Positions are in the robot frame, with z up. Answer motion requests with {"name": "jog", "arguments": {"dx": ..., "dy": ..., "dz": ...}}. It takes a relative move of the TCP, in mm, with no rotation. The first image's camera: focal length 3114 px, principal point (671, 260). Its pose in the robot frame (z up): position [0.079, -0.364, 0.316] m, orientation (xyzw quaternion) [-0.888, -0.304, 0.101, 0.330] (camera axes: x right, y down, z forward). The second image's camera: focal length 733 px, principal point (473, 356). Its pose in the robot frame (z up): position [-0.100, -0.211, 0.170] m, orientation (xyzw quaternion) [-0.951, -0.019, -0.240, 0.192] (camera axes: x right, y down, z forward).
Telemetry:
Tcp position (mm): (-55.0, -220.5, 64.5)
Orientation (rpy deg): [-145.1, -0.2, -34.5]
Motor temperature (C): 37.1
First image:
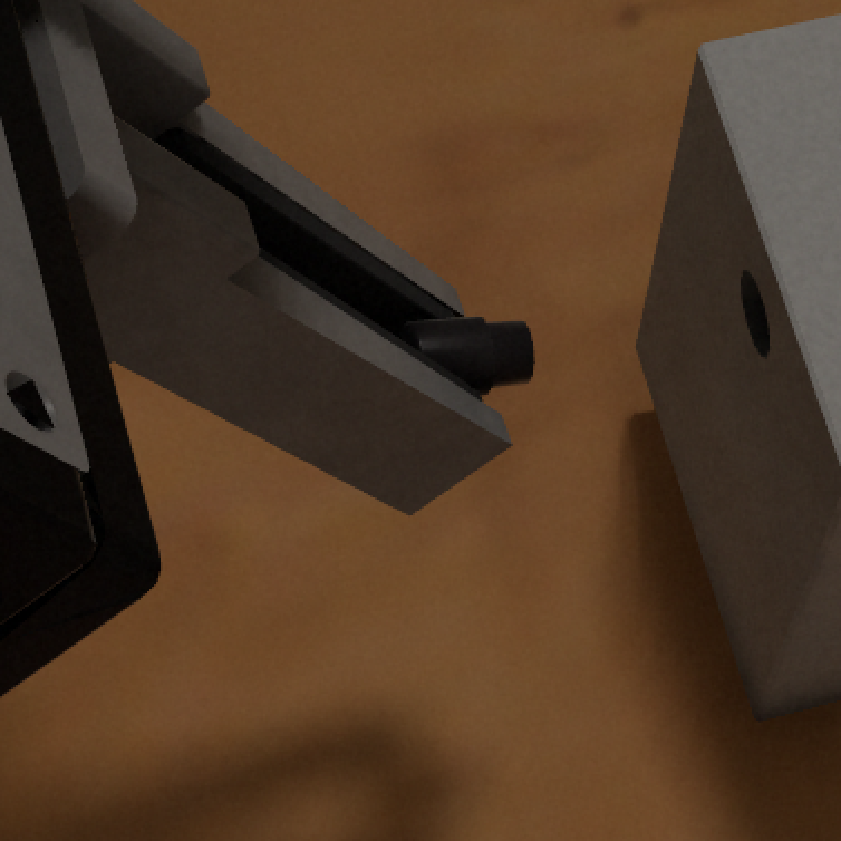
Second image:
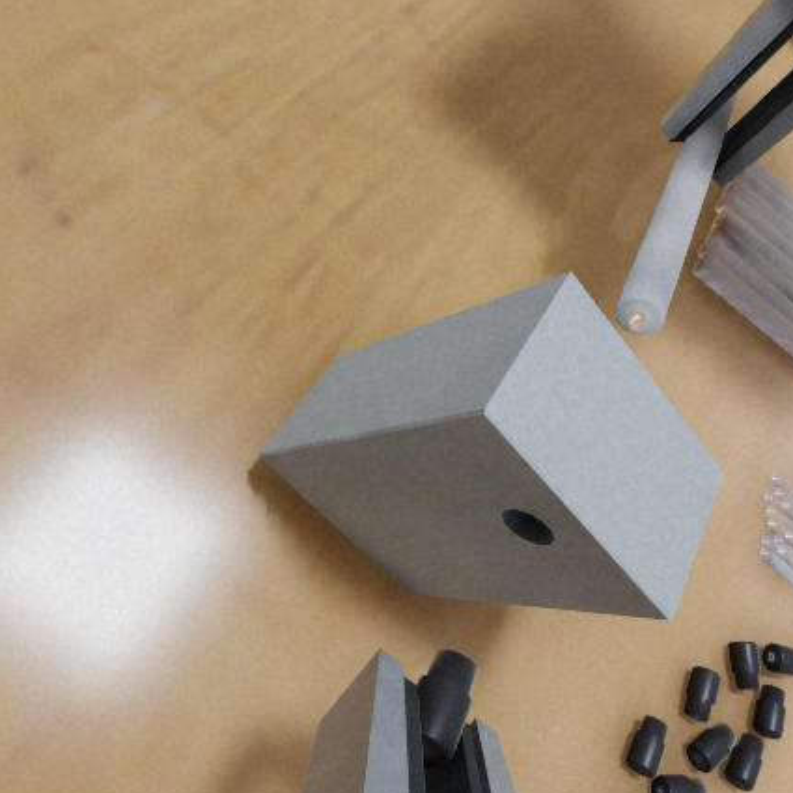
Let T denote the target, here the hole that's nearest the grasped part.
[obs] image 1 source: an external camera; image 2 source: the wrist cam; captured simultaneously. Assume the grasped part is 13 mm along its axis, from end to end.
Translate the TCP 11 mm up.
{"name": "jog", "arguments": {"dx": 0.0, "dy": 0.0, "dz": 11.0}}
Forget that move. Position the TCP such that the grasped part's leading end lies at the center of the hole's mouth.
{"name": "jog", "arguments": {"dx": 14.8, "dy": 19.8, "dz": -1.6}}
